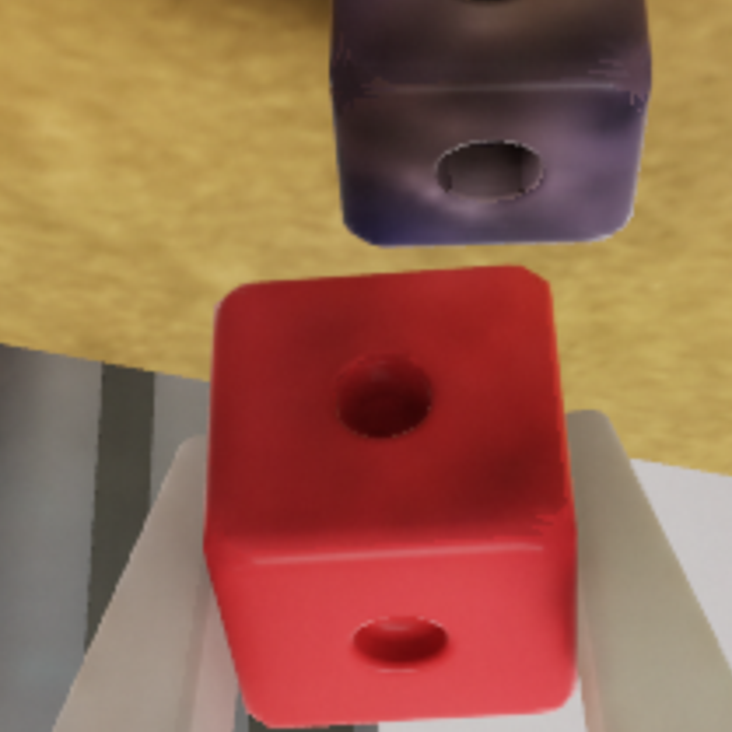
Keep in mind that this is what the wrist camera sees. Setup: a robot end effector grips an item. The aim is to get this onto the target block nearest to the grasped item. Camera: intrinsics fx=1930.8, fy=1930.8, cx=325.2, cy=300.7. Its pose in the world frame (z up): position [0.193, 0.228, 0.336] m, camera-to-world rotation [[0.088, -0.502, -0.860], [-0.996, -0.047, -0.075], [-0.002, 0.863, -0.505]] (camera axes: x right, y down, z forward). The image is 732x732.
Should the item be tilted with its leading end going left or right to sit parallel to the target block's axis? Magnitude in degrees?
right, 1°

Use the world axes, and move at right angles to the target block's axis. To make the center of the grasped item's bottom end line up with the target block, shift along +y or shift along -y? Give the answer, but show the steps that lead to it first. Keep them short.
Move right ≈ 11.3 mm, along [0.16, -0.99, 0.00]
Move to the far side ≈ 2.0 mm, along [-0.99, -0.16, 0.00]
y: 11.3 × -0.99 + 2.0 × -0.16 = -11.5 mm
So: -y

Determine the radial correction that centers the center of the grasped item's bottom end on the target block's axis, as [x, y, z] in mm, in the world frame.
[-0.2, -11.5, 0.0]

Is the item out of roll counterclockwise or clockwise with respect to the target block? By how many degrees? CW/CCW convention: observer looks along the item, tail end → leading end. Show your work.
Across its leading end, its midline runs from x=236, y=376 to x=547, y=356
Matched to the target block, that would run from x=236, y=373 to x=547, y=360
So it's rolled about 2° counterclockwise
So: counterclockwise, 2°

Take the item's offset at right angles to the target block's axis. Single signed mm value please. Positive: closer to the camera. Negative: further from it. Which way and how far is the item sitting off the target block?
2.0

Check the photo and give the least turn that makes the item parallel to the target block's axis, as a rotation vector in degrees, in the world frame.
[1, -10, 0]

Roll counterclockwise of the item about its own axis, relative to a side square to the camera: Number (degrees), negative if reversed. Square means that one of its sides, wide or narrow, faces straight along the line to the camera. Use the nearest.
3

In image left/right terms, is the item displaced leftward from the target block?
Yes

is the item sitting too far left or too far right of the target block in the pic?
too far left

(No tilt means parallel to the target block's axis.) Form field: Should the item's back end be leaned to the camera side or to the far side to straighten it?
The back end should be leaned 10° to the far side.

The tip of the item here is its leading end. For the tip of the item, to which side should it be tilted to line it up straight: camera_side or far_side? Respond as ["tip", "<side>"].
["tip", "camera_side"]

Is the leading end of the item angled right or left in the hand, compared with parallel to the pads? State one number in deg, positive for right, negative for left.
0

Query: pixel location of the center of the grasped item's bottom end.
x=391, y=366

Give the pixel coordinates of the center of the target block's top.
x=490, y=175

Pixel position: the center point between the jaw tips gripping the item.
x=399, y=495

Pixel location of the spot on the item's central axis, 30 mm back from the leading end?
x=399, y=615

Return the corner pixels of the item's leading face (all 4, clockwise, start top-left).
x=214, y=274, x=545, y=251, x=549, y=449, x=256, y=467

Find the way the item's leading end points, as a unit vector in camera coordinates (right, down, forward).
[0.00, -0.76, 0.65]

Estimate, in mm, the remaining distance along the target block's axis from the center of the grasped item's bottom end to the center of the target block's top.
24.9 mm

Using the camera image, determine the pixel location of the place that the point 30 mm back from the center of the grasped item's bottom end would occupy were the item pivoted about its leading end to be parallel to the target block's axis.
x=396, y=640

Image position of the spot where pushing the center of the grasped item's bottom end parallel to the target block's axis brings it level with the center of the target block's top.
x=388, y=168

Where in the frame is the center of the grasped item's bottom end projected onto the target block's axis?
x=499, y=372
